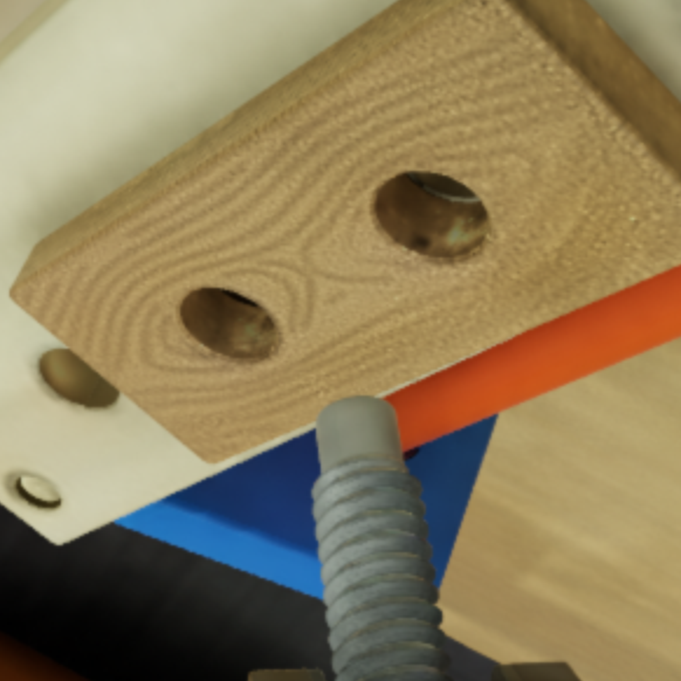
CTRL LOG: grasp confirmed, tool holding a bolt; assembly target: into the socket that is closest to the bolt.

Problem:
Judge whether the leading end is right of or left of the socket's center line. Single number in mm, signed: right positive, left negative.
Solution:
+0.3

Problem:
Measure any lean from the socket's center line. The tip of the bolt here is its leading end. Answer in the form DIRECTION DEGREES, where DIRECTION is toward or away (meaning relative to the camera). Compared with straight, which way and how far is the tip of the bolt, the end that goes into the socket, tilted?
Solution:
toward 2

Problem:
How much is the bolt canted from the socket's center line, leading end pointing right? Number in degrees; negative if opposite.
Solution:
-25

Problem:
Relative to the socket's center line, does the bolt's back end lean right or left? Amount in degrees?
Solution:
Right, 25 degrees

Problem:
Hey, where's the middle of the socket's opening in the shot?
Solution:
[430, 218]

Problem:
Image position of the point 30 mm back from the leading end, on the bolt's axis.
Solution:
[392, 676]

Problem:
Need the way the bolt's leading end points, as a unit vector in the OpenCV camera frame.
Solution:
[-0.04, -0.86, 0.50]

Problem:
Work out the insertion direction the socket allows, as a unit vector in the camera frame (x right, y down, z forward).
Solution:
[0.38, -0.77, 0.52]

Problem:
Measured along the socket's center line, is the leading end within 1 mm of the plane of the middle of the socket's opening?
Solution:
No

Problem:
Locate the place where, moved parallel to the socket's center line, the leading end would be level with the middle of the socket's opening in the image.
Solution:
[431, 221]
